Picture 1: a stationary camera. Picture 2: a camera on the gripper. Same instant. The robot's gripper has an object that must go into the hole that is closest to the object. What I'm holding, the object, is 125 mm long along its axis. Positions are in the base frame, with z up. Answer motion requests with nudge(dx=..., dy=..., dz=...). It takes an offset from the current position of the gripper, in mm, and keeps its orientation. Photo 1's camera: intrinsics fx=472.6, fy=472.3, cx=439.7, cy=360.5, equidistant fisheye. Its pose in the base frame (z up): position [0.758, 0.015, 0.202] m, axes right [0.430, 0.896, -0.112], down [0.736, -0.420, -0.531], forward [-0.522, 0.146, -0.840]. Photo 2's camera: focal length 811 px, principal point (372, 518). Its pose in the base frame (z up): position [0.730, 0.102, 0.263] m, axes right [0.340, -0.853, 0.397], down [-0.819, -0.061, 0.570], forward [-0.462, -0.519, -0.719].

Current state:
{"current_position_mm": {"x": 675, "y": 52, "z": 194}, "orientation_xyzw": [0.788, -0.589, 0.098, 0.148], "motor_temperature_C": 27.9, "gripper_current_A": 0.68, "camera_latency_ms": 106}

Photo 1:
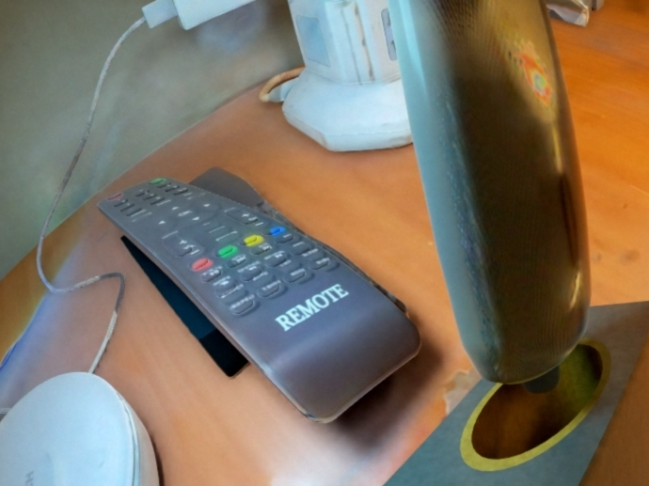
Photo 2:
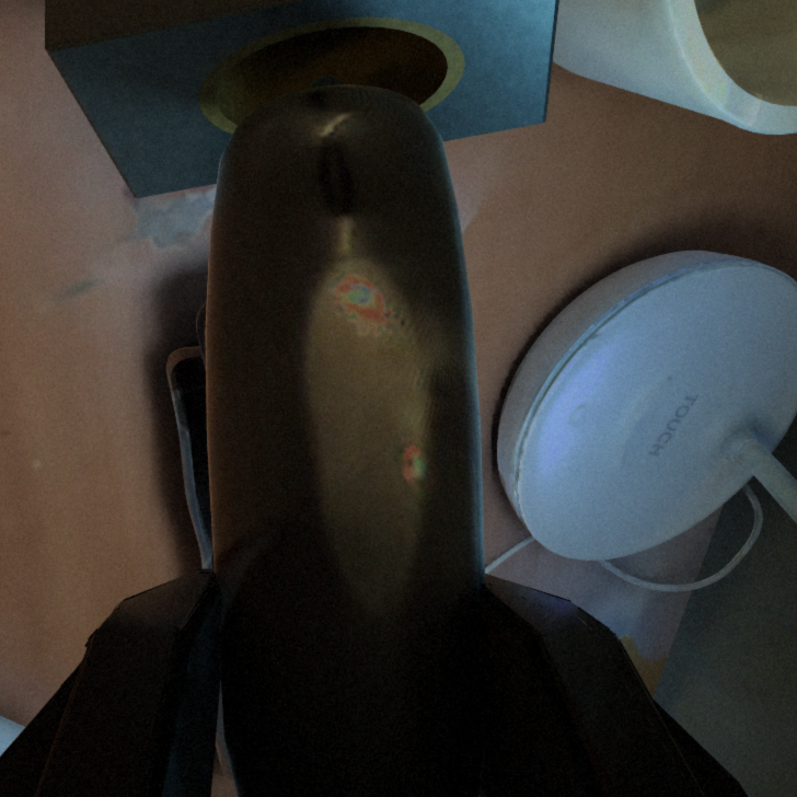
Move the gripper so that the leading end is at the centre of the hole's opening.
nudge(dx=1, dy=-1, dz=-1)
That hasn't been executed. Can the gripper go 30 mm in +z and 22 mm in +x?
nudge(dx=22, dy=0, dz=30)
